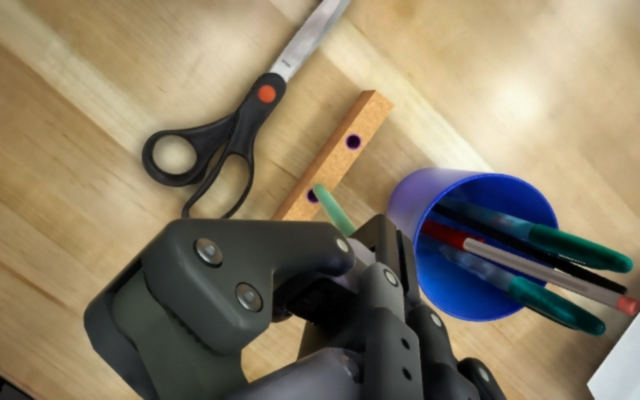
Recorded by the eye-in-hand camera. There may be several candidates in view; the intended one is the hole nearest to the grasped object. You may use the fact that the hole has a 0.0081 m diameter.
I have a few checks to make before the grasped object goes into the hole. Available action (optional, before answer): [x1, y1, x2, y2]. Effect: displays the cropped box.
[270, 140, 370, 240]
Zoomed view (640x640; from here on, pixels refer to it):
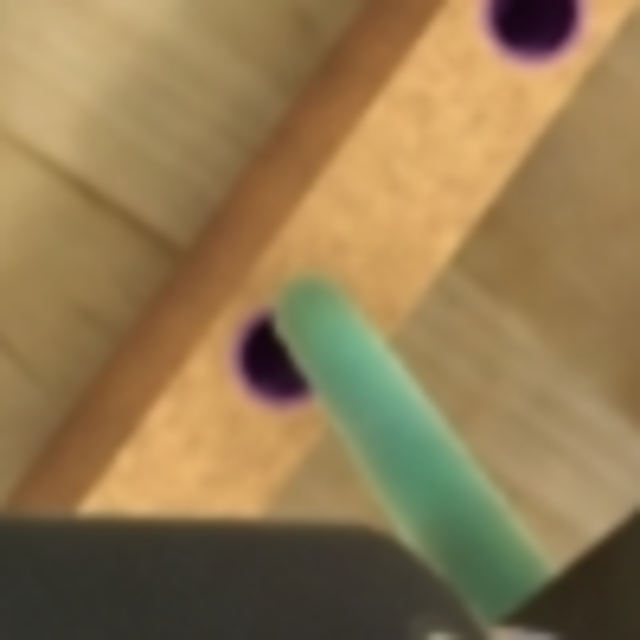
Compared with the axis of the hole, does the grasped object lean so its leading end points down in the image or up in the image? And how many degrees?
0°
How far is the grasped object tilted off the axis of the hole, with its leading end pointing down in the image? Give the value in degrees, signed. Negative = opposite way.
0
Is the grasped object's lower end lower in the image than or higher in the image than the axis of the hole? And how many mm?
5 mm higher
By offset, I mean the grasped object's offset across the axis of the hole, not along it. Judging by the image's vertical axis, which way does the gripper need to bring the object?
Down
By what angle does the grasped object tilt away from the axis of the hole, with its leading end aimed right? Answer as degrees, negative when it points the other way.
0
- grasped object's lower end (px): (310,310)
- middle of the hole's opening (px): (284,356)
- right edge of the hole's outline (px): (326,355)
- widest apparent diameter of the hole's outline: 85 px
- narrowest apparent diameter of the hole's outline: 82 px
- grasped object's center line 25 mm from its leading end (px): (345,361)
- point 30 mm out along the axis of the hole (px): (322,421)
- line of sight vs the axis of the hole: 12°
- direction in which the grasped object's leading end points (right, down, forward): [-0.13, -0.20, 0.97]
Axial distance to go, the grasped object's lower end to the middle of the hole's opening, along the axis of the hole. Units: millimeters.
Unclear when looking along the axis: about 0 to 14 mm. A look from the side would help.
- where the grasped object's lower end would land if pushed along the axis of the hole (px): (306,305)
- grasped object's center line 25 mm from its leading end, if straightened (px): (343,360)
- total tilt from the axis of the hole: 0°
